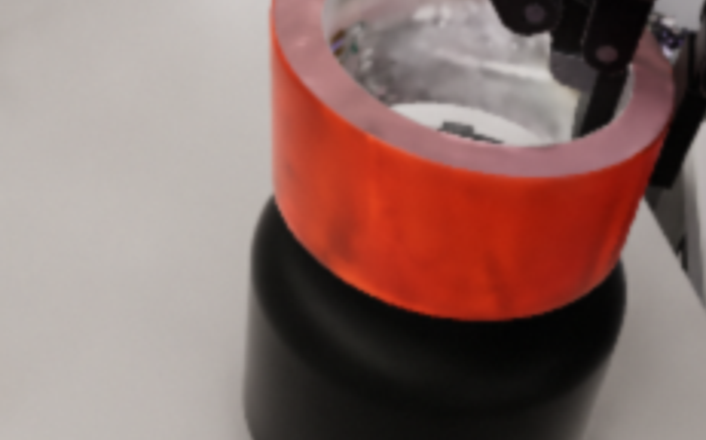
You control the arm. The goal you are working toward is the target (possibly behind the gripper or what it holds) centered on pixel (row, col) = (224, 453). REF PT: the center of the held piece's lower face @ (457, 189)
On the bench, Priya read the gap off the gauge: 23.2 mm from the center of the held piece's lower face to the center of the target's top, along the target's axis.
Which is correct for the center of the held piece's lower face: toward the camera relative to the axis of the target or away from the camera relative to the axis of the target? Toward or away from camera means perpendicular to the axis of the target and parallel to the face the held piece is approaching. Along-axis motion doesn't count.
toward

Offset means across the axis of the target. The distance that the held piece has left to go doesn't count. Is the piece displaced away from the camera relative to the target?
No
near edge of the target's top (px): (435, 324)
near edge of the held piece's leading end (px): (433, 318)
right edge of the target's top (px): (583, 252)
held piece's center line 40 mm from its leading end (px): (479, 70)
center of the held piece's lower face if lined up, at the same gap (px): (464, 167)
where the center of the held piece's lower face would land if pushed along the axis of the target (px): (447, 246)
